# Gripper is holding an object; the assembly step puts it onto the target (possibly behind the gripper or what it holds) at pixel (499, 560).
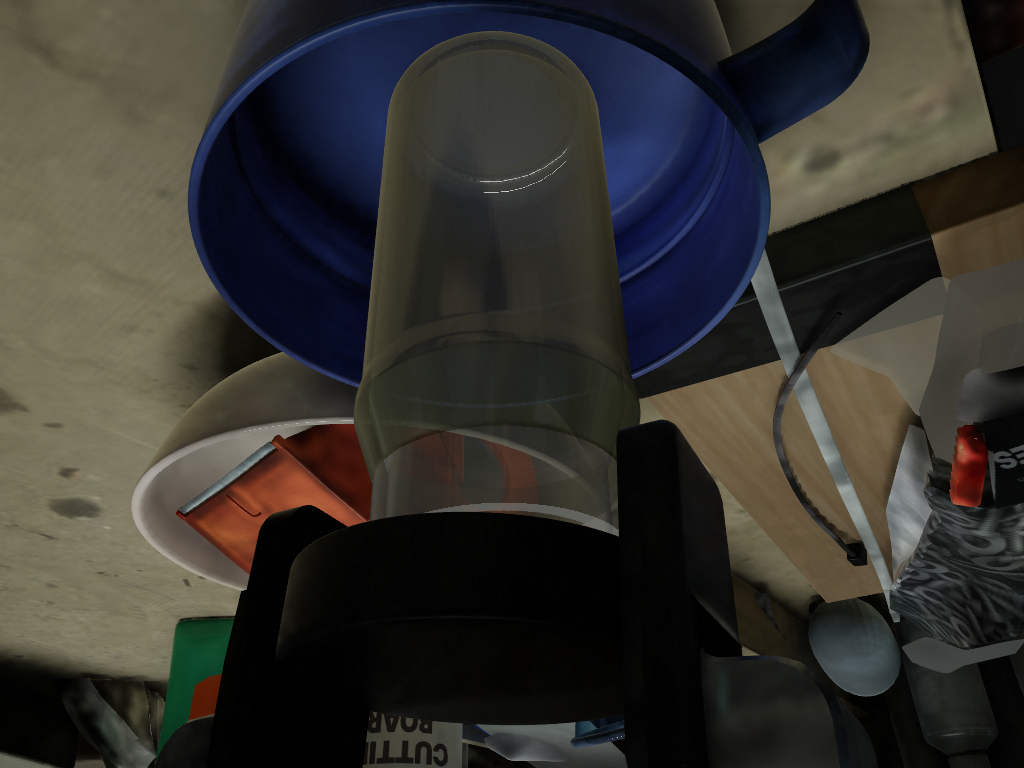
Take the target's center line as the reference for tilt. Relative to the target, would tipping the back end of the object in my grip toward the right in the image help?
Yes

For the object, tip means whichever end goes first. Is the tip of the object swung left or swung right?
It's swung right.

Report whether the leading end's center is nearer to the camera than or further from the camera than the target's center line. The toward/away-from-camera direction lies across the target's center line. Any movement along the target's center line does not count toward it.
nearer

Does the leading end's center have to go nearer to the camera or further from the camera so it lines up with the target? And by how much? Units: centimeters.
1.6 cm further

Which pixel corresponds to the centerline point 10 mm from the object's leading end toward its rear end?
(481, 671)

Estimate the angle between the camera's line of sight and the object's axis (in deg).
70

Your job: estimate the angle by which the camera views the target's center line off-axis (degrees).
68

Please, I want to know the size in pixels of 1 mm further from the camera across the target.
2.5

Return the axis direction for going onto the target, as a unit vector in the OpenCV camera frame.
[-0.02, -0.83, 0.55]

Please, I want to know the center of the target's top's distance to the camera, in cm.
13.2 cm

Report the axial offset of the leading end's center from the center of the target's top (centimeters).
1.1

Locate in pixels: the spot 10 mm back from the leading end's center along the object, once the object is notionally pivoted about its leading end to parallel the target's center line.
(485, 671)

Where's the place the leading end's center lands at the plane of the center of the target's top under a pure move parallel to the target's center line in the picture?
(485, 515)
